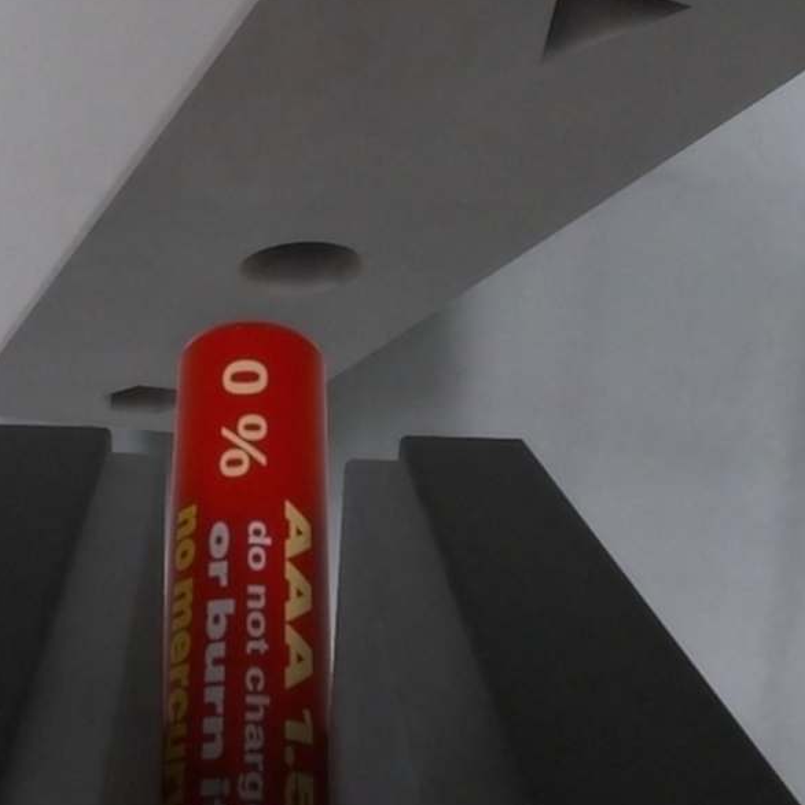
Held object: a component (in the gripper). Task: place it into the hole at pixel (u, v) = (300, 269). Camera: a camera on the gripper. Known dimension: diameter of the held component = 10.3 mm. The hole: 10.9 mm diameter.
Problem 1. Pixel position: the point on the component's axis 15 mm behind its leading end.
(248, 551)
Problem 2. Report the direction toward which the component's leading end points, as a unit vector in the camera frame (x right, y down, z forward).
[0.03, -0.85, 0.53]
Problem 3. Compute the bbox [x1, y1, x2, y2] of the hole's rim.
[237, 241, 364, 294]
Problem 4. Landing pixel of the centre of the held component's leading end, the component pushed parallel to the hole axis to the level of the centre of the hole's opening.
(244, 189)
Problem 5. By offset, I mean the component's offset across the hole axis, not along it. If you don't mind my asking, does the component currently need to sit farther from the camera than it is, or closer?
farther
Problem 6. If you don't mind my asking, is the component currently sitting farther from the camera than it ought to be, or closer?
closer
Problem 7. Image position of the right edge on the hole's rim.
(364, 265)
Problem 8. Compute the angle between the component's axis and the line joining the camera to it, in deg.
57
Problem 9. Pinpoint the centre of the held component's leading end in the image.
(252, 353)
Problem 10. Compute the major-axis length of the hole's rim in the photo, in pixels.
126
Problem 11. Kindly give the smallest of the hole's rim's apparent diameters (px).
52
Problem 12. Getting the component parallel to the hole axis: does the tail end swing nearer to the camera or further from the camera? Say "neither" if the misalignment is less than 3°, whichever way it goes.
Further
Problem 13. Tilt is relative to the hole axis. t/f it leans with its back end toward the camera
true
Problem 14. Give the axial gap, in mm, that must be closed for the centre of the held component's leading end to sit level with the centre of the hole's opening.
13.0 mm
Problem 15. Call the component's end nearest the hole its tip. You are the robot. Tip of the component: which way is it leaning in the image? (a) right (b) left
a
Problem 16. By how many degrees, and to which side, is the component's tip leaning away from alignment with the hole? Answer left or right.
3 degrees, right
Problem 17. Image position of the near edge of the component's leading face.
(249, 312)
